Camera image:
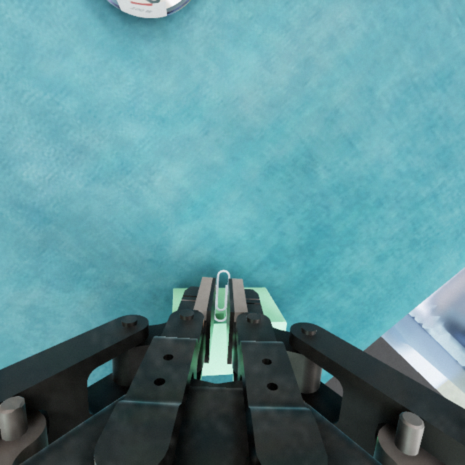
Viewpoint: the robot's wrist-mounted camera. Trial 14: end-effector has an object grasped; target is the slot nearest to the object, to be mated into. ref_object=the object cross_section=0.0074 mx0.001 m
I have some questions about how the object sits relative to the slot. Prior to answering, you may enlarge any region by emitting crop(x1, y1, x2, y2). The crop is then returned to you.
crop(160, 250, 260, 350)
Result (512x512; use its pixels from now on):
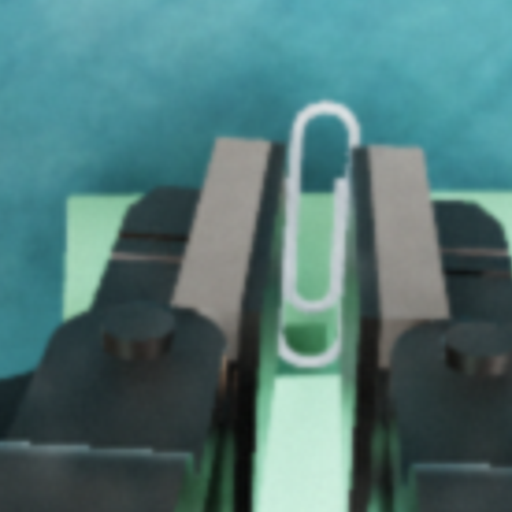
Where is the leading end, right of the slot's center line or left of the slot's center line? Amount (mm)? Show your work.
Leading end at [308, 366], slot at [280, 339]
Gap along the axis ≈ 0.6 mm
Pushed straight in, it lands at [308, 372]
Its miss has a component of 29.9 px right
Scale that way ≈ 10.0 px/mm
Offset = 29.9 / 10.0 = 3.0 mm
Answer: 3.0 mm right
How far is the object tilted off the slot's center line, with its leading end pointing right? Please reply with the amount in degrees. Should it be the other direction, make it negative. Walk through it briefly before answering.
Leading end at [308, 366]
20 mm back along its center line: [318, 180]
If it were straight, that would be at [320, 179]
The difference has a component of 2.1 px left
At about 10.53 px/mm, that's 2.1 / 10.53 = 0.2 mm
Its tail end leans asin(0.2 / 20) = 1° that way, so its leading end points right
Answer: 1
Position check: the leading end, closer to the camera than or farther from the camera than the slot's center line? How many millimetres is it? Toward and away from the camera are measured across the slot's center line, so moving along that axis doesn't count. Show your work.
Leading end at [308, 366], slot at [280, 339]
Gap along the axis ≈ 0.6 mm
Pushed straight in, it lands at [308, 372]
Its miss has a component of 31.2 px closer to the camera
Scale that way ≈ 5.27 px/mm
Offset = 31.2 / 5.27 = 5.9 mm
Answer: 5.9 mm closer
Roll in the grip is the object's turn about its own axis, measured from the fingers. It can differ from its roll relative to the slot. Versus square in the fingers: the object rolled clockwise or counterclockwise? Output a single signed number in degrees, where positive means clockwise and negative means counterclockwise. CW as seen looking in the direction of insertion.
-1
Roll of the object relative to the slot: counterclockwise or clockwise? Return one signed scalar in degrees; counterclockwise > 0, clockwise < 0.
-8
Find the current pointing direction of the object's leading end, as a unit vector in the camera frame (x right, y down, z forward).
[-0.06, 0.96, 0.27]
